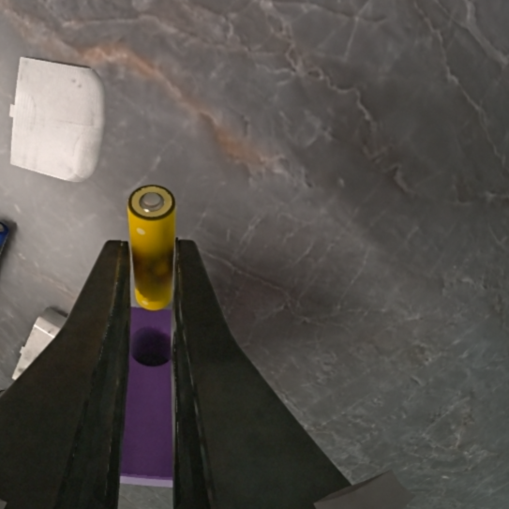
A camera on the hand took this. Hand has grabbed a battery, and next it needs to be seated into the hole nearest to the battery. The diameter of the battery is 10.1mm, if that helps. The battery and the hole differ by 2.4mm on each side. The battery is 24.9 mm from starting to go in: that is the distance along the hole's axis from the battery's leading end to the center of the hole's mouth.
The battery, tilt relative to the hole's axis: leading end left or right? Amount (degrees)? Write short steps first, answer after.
Leading end at [153, 296]
30 mm back along its center line: [152, 236]
If it were straight, that would be at [155, 234]
The difference has a component of 2.9 px left
At about 4.4 px/mm, that's 2.9 / 4.4 = 0.7 mm
Its tail end leans asin(0.7 / 30) = 1° that way, so its leading end points right
Answer: 1° right
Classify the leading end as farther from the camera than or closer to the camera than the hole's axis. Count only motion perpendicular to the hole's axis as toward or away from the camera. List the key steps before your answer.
Leading end at [153, 296], hole at [152, 345]
Gap along the axis ≈ 24.9 mm
Pushed straight in, it lands at [153, 331]
Its miss has a component of 14.0 px farther from the camera
Scale that way ≈ 2.69 px/mm
Offset = 14.0 / 2.69 = 5.2 mm
Answer: Farther
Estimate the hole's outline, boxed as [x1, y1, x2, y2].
[128, 325, 176, 366]
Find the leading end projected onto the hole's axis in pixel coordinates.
[153, 312]
